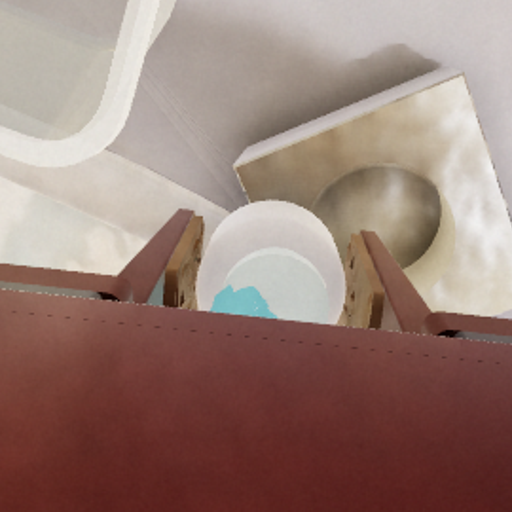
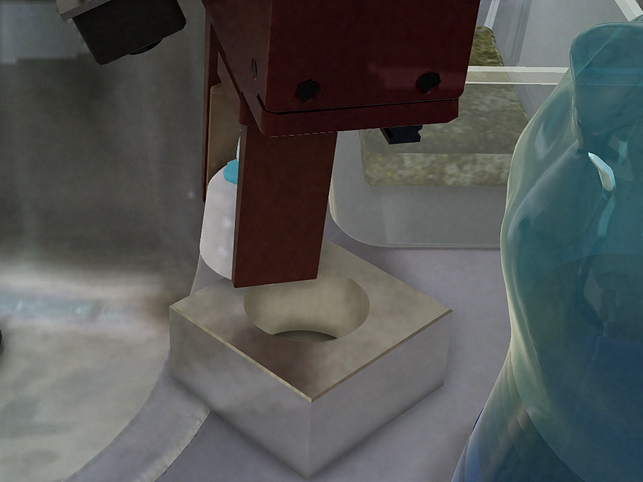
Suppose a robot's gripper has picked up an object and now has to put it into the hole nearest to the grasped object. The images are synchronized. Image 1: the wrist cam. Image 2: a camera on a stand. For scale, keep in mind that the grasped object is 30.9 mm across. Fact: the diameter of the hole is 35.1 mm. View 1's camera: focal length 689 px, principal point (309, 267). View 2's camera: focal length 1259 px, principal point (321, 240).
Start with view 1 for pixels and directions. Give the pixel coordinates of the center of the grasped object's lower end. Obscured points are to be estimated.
(272, 266)

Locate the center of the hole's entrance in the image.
(379, 238)

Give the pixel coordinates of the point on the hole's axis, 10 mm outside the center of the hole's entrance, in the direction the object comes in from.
(382, 251)

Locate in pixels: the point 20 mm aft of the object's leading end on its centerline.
(271, 290)

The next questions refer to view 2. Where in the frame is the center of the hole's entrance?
(306, 302)

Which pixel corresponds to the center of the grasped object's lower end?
(253, 251)

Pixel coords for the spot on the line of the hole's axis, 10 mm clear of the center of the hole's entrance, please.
(308, 273)

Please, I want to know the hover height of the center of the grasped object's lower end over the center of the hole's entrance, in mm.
3

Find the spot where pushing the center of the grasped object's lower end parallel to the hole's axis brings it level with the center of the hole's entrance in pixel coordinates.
(252, 259)

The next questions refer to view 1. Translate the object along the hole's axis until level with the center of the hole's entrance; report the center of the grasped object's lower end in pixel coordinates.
(273, 262)

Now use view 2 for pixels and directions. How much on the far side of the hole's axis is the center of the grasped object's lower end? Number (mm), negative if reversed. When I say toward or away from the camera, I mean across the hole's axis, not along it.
20

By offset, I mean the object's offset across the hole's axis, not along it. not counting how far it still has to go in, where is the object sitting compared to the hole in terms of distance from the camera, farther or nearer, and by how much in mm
farther, 20 mm

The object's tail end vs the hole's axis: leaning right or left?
Right

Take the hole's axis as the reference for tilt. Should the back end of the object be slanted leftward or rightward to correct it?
It should be slanted leftward.

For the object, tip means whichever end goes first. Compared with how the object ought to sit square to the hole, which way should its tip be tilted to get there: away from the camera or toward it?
Toward it

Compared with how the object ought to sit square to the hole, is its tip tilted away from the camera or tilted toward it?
Away from the camera

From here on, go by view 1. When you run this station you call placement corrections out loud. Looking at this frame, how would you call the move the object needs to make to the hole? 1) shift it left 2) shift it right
2

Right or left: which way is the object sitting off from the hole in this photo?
left

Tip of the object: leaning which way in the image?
Left
